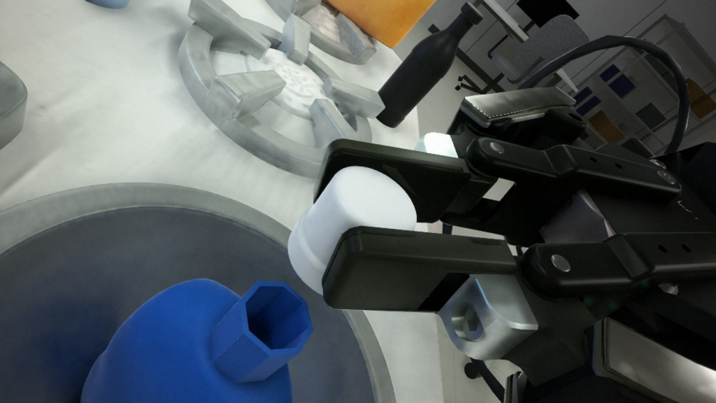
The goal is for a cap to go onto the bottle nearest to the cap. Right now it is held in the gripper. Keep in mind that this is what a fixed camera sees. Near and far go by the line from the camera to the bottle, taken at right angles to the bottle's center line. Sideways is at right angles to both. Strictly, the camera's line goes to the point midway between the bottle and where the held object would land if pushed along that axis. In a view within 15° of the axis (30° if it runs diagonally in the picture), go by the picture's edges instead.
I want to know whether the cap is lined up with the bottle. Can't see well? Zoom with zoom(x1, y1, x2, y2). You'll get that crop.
zoom(170, 143, 430, 403)
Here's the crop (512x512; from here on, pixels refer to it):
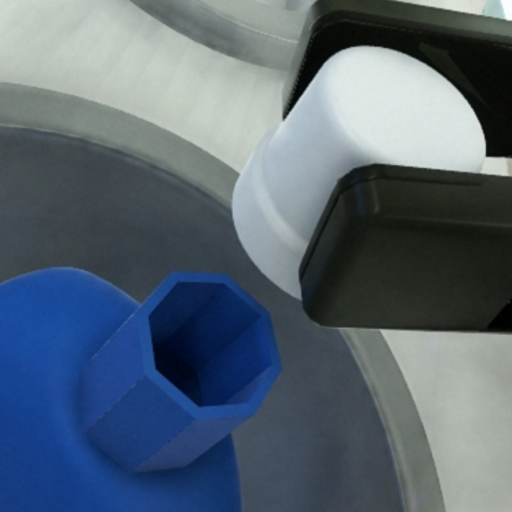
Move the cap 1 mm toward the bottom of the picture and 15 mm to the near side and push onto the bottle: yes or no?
No. Tilt the cap's tail end 9° toward the bottom of the picture and 5° to the far side, pivoting on its leading end. Then make that move, and guide it straight on.
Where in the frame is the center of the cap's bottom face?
[324, 225]
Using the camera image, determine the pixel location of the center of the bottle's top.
[212, 341]
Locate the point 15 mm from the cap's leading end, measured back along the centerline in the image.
[376, 153]
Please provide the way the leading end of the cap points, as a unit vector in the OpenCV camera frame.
[-0.45, 0.66, 0.60]
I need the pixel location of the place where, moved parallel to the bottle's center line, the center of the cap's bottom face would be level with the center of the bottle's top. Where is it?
[271, 273]
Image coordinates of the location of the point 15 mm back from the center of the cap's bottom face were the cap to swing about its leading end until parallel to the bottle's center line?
[394, 162]
